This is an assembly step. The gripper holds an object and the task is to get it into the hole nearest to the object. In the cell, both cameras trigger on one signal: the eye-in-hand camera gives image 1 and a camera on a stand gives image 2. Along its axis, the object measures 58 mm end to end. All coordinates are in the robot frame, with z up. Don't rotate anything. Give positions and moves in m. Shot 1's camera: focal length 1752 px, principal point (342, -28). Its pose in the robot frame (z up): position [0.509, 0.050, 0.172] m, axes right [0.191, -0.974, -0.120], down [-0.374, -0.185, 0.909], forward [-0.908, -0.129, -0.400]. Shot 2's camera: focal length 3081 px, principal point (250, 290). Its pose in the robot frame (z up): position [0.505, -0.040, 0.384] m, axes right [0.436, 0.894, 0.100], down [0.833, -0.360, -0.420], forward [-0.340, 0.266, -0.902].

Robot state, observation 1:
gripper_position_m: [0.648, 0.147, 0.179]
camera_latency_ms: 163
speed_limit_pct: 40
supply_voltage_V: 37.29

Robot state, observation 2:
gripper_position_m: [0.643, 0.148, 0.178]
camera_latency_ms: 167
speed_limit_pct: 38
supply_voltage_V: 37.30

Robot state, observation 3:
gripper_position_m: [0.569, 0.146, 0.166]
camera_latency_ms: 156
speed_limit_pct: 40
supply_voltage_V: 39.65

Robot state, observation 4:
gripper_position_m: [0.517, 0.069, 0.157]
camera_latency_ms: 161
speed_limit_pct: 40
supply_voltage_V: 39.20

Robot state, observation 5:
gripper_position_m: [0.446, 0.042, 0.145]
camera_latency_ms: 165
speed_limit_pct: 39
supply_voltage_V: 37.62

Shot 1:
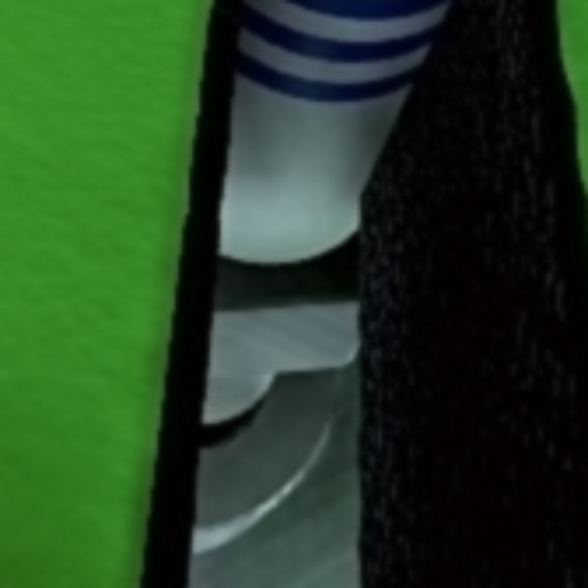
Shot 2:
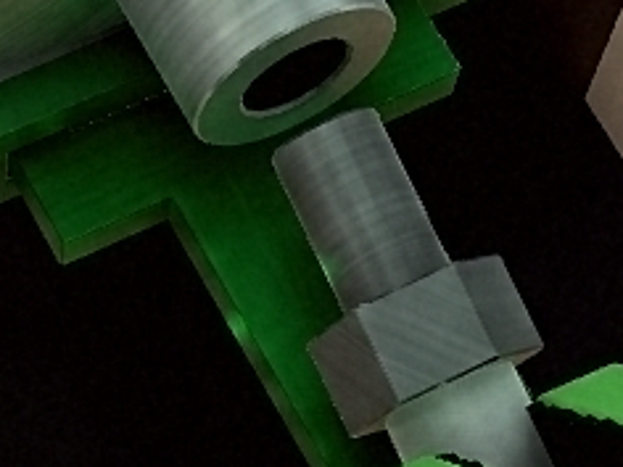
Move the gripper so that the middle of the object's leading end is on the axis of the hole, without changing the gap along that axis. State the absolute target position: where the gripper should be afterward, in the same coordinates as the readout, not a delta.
[0.446, 0.042, 0.145]
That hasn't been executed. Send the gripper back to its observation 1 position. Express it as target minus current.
[0.202, 0.105, 0.034]
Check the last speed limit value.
39%
